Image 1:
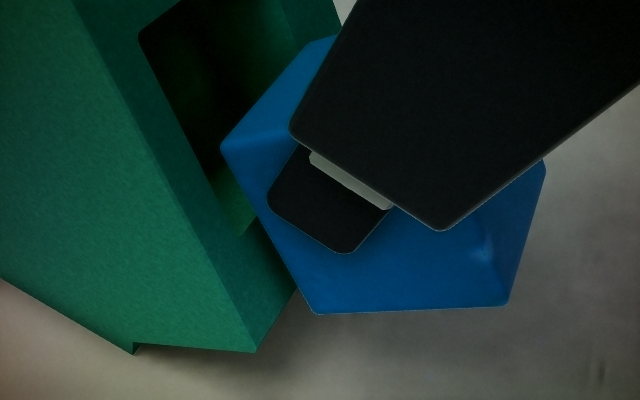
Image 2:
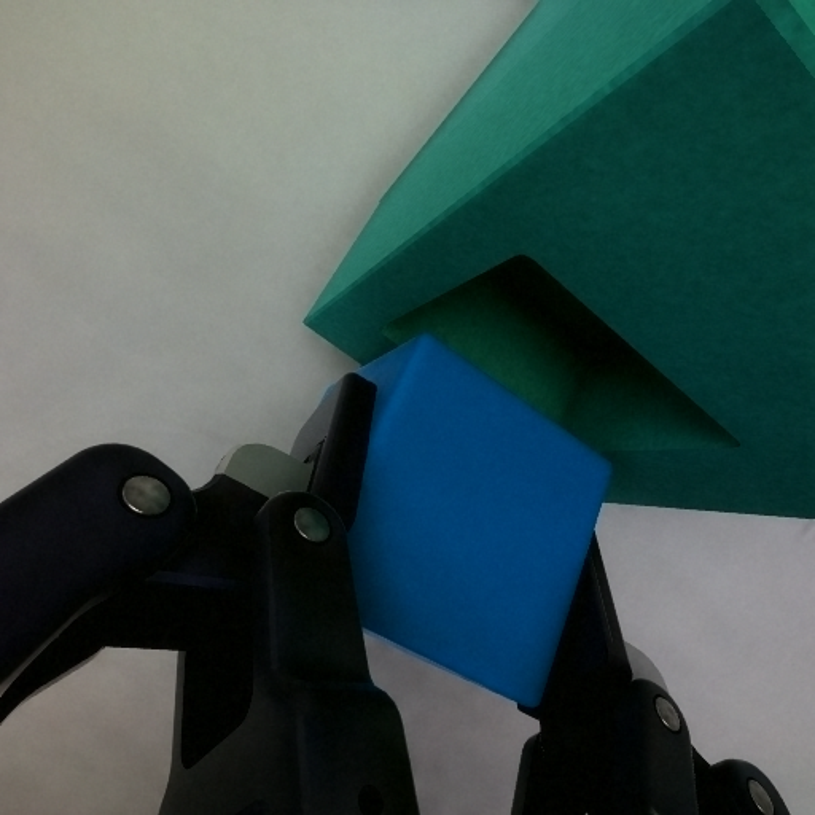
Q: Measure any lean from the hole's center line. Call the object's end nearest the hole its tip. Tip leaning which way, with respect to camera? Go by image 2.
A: Away from the camera.
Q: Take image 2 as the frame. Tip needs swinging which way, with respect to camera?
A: Toward the camera.
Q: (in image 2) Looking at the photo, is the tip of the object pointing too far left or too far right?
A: It's pointing too far left.
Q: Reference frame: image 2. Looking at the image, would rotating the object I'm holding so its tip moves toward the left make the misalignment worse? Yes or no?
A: Yes
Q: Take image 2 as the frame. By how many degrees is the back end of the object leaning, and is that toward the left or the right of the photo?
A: 4°, toward the right.
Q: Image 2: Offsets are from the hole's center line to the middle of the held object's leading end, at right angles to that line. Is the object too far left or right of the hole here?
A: left
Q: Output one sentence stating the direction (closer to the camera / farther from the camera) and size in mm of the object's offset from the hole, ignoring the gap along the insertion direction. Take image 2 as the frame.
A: The object is 24.6 mm farther from the camera.
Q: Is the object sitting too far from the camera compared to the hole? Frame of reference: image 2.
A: Yes
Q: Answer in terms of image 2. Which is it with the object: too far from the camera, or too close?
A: Too far from the camera, 24.6 mm.
